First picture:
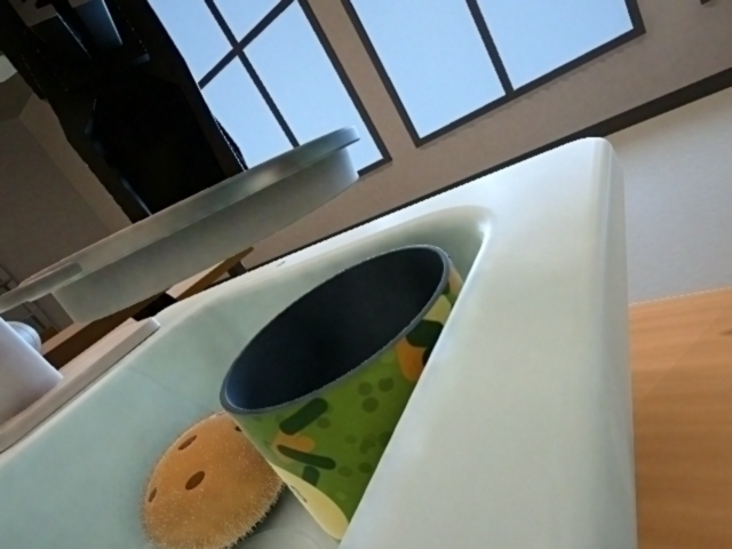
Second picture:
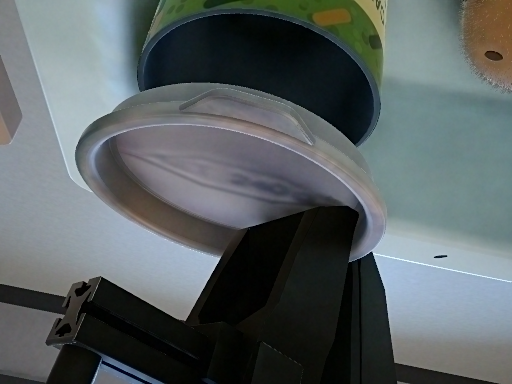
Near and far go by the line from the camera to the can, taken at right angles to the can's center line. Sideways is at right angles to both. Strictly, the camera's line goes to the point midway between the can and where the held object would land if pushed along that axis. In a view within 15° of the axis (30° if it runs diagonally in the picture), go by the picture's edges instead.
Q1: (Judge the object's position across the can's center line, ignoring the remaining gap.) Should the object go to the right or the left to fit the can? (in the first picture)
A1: It should go to the right.

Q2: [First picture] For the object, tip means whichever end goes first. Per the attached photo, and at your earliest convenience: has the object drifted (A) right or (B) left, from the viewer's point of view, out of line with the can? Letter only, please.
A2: B

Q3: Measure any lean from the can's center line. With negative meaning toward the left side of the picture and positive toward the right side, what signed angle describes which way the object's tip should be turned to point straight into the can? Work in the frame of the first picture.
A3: +5°

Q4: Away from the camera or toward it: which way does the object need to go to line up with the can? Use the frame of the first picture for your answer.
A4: away

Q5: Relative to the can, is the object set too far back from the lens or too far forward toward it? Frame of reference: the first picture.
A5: Too far forward toward the lens, 9 mm.

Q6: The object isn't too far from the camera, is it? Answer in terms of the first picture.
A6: No, it isn't.
